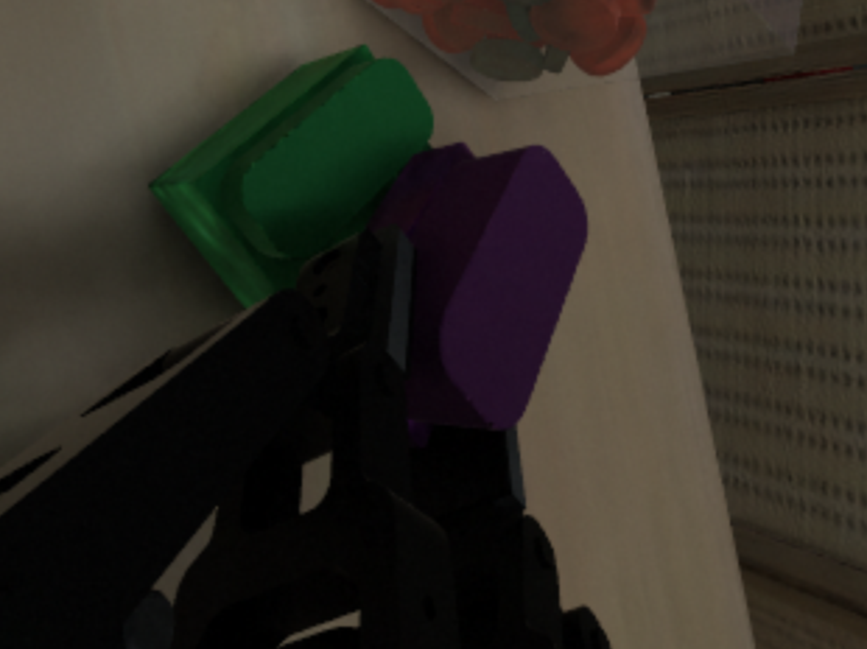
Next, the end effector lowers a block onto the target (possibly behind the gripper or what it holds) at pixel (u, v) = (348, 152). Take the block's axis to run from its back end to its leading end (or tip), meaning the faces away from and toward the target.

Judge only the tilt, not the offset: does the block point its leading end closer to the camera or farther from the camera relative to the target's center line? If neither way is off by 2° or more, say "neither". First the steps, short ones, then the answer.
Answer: If it were straight, the block would be seen about 35° from end-on
It's seen about 44° from end-on
Its back end leans 44 - 35 = 9° farther from the camera, so its leading end points closer to the camera
So: Closer
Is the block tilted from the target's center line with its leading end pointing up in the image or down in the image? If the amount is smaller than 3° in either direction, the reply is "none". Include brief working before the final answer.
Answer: Leading end at [392, 283]
30 mm back along its center line: [490, 275]
If it were straight, that would be at [475, 297]
The difference has a component of 21.5 px up in the image
At about 4.91 px/mm, that's 21.5 / 4.91 = 4.4 mm
Its back end leans asin(4.4 / 30) = 8° that way, so its leading end points down in the image
So: Down
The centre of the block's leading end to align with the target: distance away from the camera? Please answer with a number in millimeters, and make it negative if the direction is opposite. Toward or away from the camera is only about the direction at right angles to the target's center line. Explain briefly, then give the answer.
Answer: Leading end at [392, 283], target at [348, 152]
Gap along the axis ≈ 8.1 mm
Pushed straight on, it lands at [374, 280]
Its miss has a component of 32.1 px farther from the camera
Scale that way ≈ 3.39 px/mm
Offset = 32.1 / 3.39 = 9.5 mm
So: -9.5
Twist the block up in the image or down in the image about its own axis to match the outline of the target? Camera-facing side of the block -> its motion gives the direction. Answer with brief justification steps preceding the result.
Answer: Across its leading end, its midline runs from [325, 399] to [445, 193]
Matched to the target, that would run from [318, 392] to [449, 200]
So it's rolled about 5° down in the image
So: Up
